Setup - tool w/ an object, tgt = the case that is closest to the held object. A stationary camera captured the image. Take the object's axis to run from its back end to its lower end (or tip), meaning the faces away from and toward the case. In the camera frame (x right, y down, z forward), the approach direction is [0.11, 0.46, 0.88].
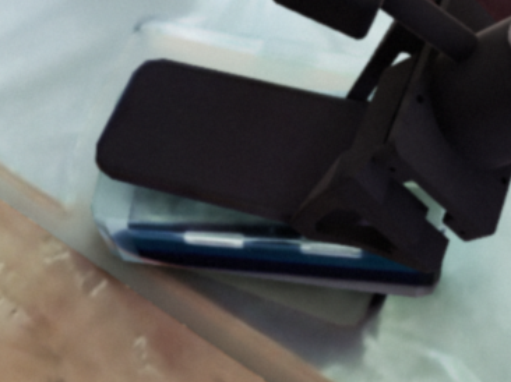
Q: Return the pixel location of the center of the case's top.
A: x=273, y=163
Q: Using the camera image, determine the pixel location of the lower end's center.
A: x=250, y=148
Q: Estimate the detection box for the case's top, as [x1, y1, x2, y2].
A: [95, 82, 456, 256]
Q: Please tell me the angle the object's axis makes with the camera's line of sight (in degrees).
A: 35.1
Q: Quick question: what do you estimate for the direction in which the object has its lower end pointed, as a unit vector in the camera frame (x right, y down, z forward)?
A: [0.13, 0.46, 0.88]
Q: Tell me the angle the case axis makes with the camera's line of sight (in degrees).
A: 33.4
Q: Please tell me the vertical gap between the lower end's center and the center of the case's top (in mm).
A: 29
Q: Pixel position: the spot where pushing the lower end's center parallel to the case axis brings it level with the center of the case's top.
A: x=256, y=176
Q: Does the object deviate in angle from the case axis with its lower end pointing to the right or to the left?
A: right
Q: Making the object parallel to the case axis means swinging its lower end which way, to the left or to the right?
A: left
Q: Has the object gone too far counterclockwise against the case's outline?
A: No
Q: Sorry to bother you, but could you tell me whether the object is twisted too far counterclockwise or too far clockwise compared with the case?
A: Clockwise
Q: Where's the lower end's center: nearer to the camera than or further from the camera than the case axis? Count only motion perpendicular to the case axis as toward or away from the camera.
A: nearer
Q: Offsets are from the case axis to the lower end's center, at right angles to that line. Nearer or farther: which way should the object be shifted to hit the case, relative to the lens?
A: Farther
